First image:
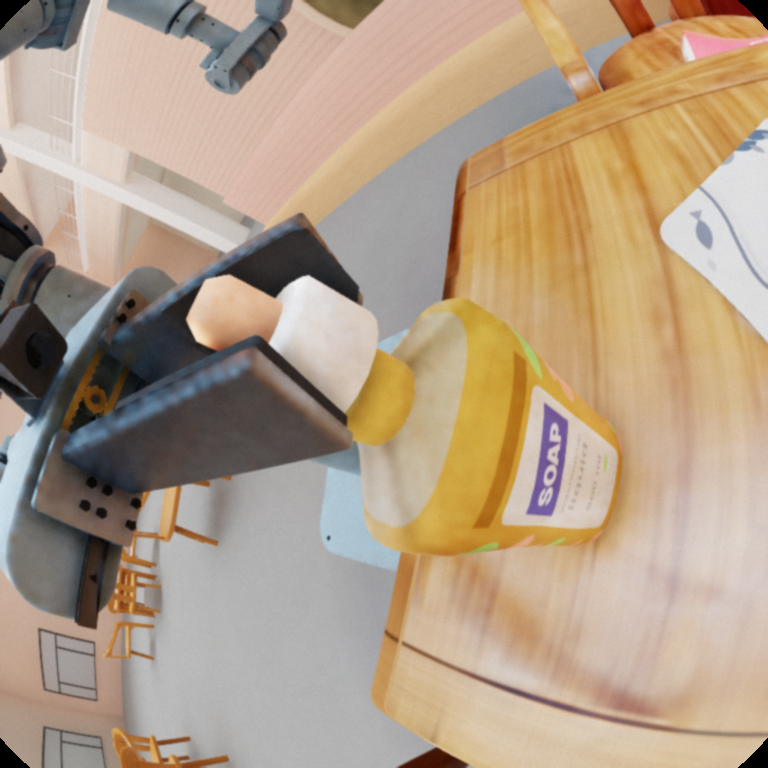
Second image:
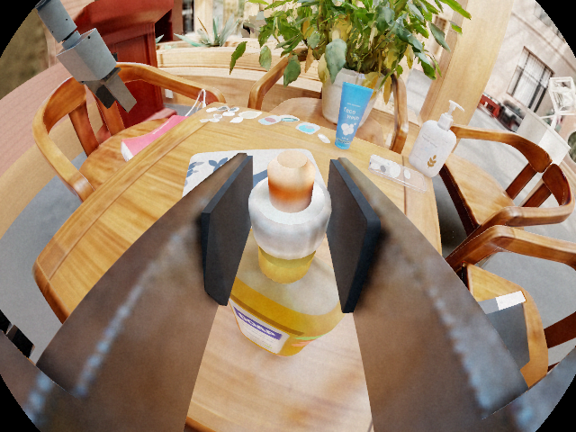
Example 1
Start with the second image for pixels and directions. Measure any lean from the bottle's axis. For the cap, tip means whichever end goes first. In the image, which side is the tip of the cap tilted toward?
Right

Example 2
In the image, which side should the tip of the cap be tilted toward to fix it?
Left

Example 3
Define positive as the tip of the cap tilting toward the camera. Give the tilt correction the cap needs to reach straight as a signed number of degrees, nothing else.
3

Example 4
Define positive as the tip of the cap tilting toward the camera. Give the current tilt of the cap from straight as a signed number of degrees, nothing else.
-3

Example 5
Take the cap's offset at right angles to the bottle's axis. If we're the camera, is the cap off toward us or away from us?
away from us

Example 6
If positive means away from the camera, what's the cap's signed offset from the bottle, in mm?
+5 mm

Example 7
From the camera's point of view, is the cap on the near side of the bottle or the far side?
The far side.
